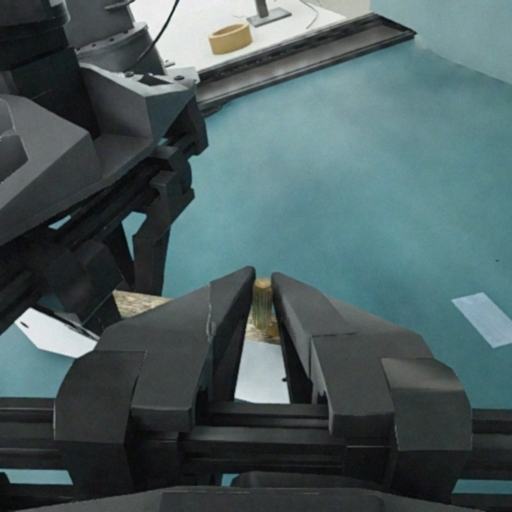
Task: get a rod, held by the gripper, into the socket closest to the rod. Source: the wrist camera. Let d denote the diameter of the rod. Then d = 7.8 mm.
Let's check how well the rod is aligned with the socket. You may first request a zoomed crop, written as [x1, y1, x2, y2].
[210, 260, 320, 370]
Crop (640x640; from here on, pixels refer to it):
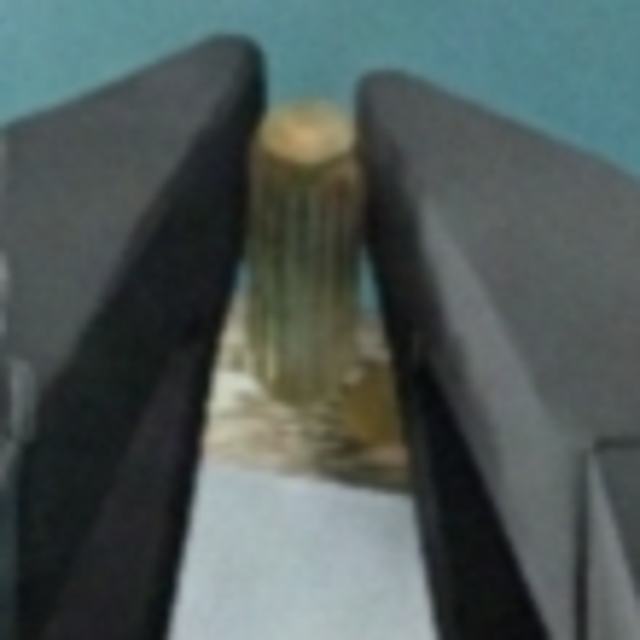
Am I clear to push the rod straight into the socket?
No. Swing the rod's top 15° left and 6° away from the camera, pivoting on its leading end. Move the rod 5.9 mm right and 3.9 mm toward the camera. Then push it straight in.
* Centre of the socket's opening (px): [397, 402]
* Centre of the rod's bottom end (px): [299, 378]
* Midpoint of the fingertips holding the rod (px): [309, 112]
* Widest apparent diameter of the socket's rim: 115 px
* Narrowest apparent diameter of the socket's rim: 85 px
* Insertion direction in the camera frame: [0.26, 0.75, 0.60]
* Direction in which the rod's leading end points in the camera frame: [-0.02, 0.76, 0.65]
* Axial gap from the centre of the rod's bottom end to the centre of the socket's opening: 1.5 mm
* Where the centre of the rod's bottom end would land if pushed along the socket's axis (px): [305, 392]
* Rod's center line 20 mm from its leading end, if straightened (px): [224, 180]
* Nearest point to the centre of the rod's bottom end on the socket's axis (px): [392, 387]
